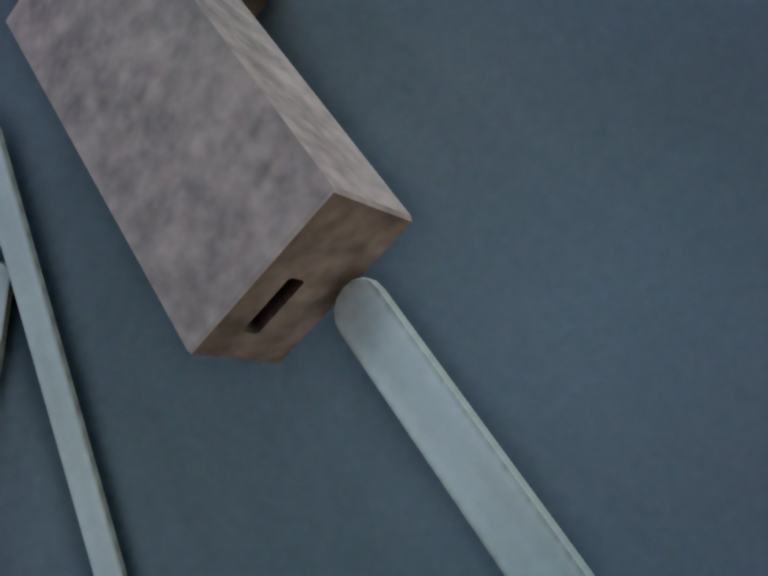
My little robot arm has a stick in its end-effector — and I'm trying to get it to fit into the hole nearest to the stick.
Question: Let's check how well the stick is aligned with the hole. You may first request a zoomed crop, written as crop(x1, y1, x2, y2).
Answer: crop(160, 156, 580, 576)
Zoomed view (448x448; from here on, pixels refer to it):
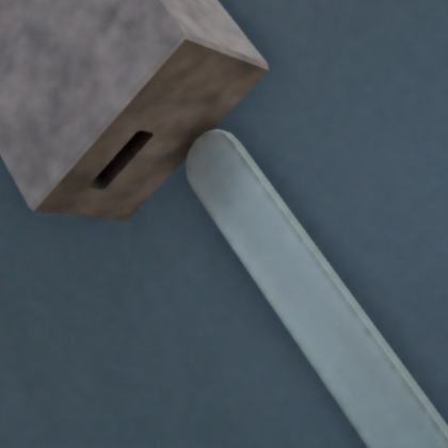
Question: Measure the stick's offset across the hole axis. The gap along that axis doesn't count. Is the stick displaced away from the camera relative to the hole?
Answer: Yes
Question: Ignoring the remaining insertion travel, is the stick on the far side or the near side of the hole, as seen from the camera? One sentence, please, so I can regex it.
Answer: It is on the far side.
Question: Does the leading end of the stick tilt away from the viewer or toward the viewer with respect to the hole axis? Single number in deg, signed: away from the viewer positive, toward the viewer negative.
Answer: -1
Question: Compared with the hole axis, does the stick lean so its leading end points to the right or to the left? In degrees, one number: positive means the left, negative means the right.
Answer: 0
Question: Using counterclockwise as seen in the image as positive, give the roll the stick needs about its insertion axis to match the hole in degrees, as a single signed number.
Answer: -8
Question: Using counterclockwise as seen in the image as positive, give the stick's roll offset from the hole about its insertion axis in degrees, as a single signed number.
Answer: 8
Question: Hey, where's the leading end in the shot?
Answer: [198, 141]
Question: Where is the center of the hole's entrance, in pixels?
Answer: [120, 160]
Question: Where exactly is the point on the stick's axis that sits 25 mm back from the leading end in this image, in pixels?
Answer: [358, 367]
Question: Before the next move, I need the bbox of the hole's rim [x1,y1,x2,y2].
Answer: [86, 129, 155, 190]
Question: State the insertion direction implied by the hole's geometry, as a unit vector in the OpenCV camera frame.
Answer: [-0.52, -0.72, 0.47]
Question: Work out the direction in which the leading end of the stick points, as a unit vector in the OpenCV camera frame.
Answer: [-0.53, -0.72, 0.45]
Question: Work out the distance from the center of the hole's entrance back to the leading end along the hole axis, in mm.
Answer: 0.9 mm
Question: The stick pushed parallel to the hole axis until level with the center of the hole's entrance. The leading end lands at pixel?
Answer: [193, 133]
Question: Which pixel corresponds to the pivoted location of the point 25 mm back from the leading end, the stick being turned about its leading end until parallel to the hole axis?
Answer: [356, 367]
